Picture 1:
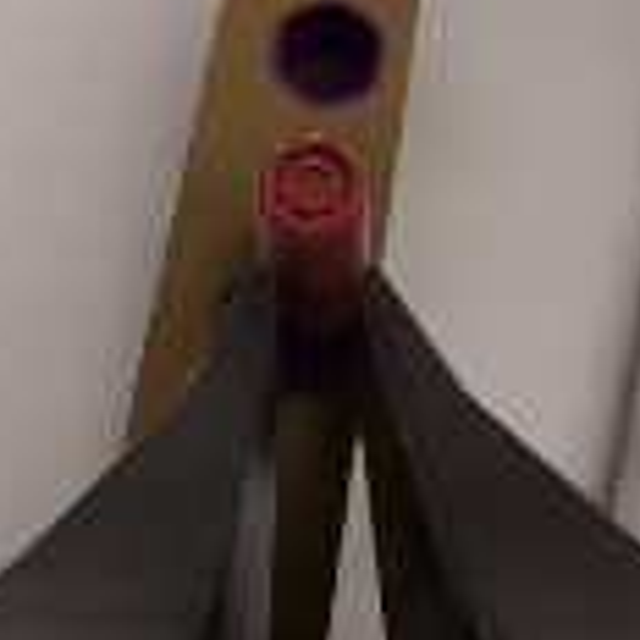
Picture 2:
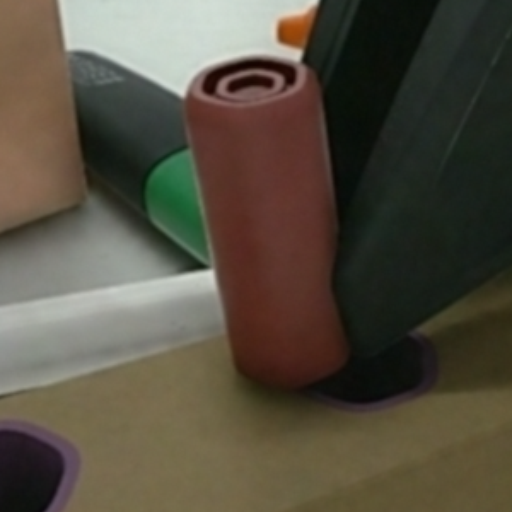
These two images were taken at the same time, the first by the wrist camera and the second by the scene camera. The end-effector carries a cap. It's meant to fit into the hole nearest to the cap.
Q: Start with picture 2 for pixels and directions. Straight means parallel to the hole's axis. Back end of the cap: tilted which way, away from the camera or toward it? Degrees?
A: Toward the camera, 5°
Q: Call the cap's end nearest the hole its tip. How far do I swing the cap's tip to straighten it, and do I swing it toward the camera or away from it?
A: 5°, toward the camera
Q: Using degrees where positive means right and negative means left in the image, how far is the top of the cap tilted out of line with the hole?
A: -6°
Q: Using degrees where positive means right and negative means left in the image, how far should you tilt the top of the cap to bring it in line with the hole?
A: 6°
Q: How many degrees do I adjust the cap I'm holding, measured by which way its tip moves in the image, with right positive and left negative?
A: -6°
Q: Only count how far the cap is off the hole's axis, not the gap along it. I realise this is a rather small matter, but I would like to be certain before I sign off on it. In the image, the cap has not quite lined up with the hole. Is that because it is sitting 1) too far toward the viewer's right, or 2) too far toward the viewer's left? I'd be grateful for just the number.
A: 2
